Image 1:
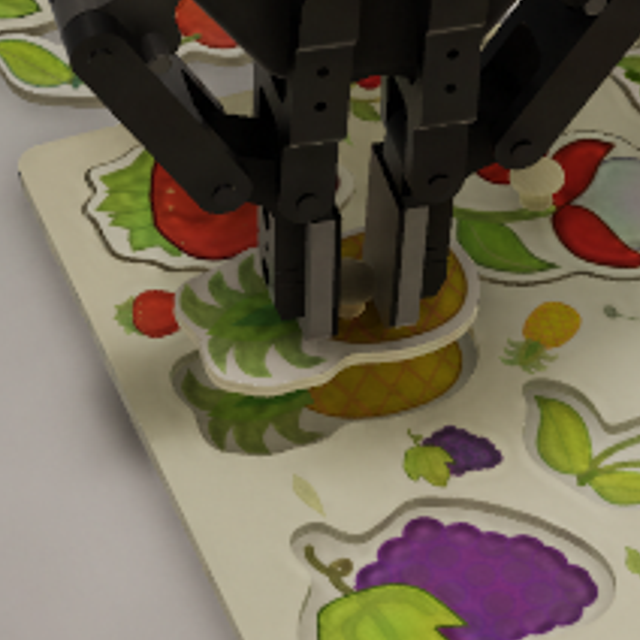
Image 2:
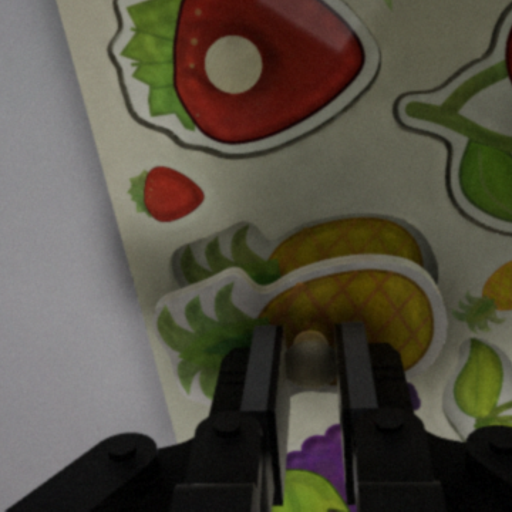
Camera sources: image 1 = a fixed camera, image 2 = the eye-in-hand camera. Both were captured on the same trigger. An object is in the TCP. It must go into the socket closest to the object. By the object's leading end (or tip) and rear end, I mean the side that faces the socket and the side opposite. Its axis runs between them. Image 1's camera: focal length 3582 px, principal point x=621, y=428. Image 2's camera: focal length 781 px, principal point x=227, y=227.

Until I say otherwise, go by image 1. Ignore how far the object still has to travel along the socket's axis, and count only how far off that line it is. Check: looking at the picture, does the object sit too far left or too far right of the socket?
Too far right

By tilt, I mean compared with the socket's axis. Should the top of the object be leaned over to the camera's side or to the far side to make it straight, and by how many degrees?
To the far side, 5 degrees.

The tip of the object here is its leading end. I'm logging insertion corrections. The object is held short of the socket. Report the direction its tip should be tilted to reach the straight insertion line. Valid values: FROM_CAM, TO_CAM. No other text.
TO_CAM

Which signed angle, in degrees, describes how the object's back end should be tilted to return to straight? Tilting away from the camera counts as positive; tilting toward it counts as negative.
+5°

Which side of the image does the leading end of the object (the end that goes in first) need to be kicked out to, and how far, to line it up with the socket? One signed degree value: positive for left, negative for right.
-5°

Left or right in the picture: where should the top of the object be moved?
Left
